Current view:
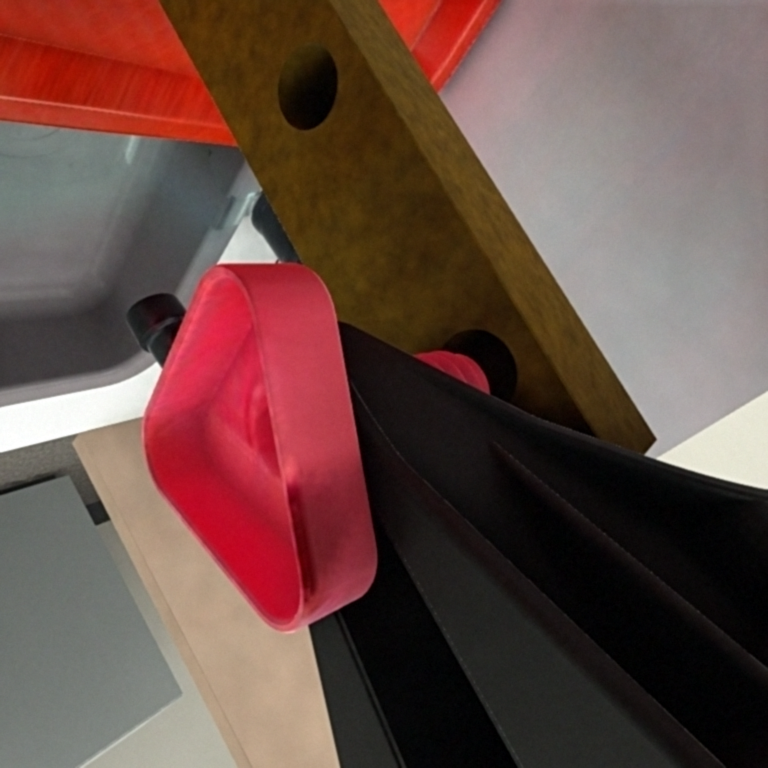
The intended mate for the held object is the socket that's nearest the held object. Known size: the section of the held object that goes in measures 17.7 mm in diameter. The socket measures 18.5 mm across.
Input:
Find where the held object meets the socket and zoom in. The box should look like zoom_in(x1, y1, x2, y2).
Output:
zoom_in(170, 230, 620, 680)
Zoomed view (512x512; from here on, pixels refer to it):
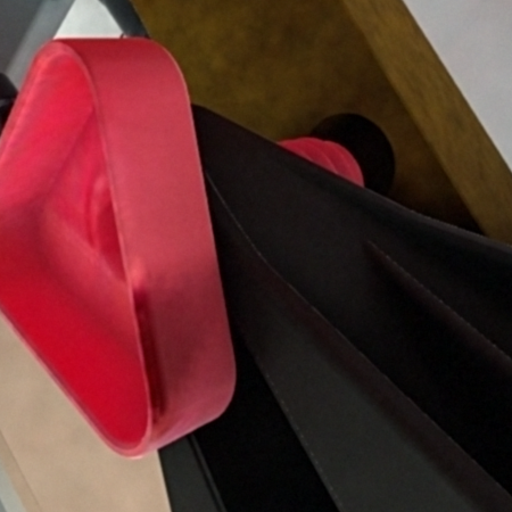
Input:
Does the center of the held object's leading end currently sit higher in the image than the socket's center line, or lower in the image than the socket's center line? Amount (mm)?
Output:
Lower, 2.5 mm
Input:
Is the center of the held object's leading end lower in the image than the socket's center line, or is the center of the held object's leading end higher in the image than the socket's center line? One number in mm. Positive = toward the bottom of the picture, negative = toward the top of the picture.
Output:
2.5
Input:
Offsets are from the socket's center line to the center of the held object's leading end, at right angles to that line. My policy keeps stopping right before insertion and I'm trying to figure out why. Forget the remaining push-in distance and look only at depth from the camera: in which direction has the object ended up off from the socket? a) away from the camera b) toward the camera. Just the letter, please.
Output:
a
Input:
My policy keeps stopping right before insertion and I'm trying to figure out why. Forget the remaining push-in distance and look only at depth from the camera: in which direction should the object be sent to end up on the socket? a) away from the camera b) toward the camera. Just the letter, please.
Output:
b
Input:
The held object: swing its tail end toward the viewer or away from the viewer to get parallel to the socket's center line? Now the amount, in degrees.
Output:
Toward, 9.8°
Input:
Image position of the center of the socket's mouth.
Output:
(347, 163)
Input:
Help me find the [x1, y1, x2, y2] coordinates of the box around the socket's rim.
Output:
[303, 113, 394, 212]
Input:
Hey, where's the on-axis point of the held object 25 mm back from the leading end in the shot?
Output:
(231, 207)
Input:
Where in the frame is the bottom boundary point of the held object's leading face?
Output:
(345, 224)
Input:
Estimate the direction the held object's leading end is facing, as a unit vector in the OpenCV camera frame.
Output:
[0.72, -0.15, 0.68]
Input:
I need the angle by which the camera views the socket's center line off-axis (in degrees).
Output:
28.2°
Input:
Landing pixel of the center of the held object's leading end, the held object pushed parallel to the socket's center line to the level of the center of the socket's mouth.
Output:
(341, 179)
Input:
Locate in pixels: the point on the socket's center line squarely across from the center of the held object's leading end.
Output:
(338, 166)
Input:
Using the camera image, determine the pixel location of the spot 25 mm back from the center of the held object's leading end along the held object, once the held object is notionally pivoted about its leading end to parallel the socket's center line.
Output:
(254, 212)
